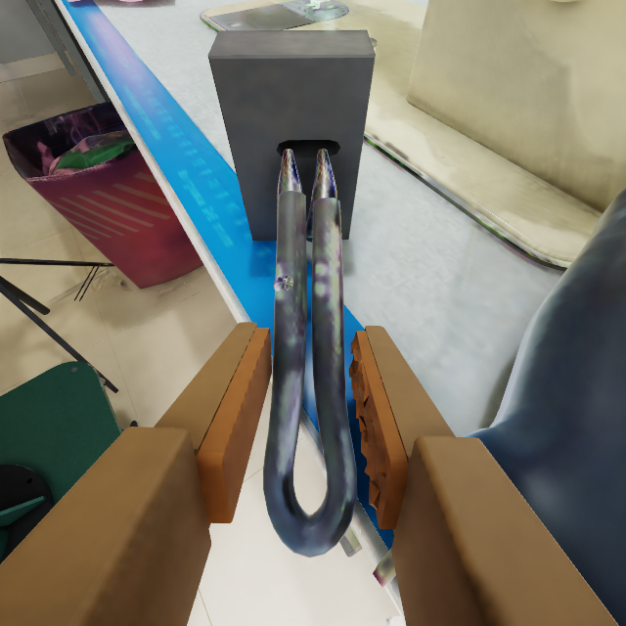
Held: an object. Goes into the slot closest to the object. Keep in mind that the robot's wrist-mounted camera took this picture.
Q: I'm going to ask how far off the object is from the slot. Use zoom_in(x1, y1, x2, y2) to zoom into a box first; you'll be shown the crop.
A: zoom_in(180, 90, 440, 350)
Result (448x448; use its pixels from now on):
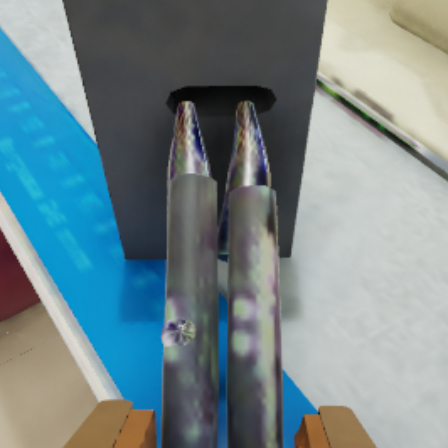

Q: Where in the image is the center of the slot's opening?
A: [221, 102]

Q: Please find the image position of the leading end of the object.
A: [216, 102]

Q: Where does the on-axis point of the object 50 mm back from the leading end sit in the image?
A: [216, 395]

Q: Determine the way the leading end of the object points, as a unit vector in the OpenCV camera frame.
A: [-0.01, -0.97, 0.23]

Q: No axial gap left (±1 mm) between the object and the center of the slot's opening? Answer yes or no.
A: yes

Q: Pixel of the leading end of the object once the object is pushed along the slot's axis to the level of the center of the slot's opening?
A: [216, 99]

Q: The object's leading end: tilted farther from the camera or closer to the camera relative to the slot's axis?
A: closer

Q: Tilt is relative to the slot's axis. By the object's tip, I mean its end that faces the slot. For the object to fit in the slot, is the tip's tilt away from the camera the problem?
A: No

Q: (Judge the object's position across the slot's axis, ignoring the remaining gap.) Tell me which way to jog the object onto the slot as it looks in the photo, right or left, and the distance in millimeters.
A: Right, 0.8 millimeters

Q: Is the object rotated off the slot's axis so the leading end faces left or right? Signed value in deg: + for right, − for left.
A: 0.7
